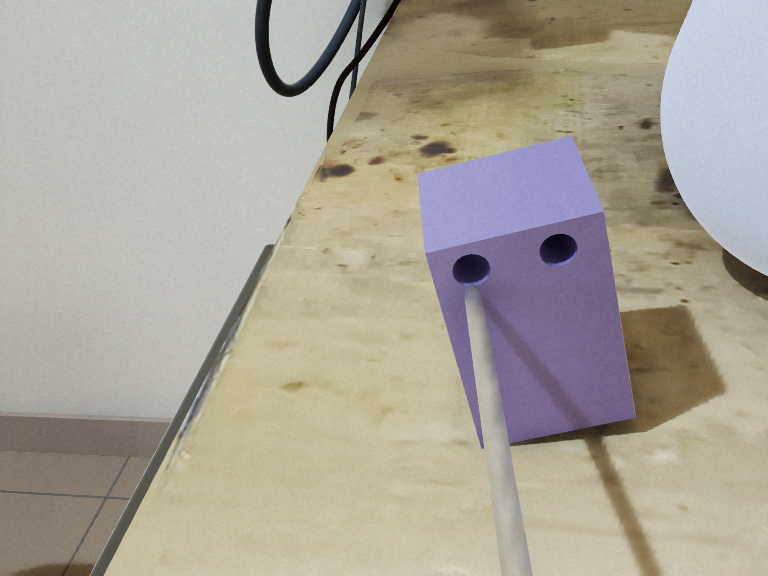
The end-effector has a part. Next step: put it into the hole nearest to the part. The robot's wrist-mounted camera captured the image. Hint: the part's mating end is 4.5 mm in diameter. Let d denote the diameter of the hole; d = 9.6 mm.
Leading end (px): (471, 286)
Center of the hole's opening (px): (471, 270)
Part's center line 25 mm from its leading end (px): (478, 326)
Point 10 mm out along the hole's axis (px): (475, 292)
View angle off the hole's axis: 33°
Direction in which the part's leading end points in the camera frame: [0.03, -0.37, 0.93]
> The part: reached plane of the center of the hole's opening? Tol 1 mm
Yes
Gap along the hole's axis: 0.3 mm
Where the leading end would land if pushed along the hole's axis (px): (471, 285)
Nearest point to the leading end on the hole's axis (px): (471, 270)
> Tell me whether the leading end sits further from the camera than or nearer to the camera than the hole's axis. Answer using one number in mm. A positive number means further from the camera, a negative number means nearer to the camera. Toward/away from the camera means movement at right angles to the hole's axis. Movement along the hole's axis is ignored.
4.6
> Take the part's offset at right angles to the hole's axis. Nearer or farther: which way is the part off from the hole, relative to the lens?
Farther
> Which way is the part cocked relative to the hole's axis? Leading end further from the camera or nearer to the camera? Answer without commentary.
Further
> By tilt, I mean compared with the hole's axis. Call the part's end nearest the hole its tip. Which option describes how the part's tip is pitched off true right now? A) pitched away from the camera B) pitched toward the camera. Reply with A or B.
A
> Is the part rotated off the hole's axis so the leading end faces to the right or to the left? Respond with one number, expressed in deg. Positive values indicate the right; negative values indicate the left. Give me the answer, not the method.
0
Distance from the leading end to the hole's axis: 4.7 mm
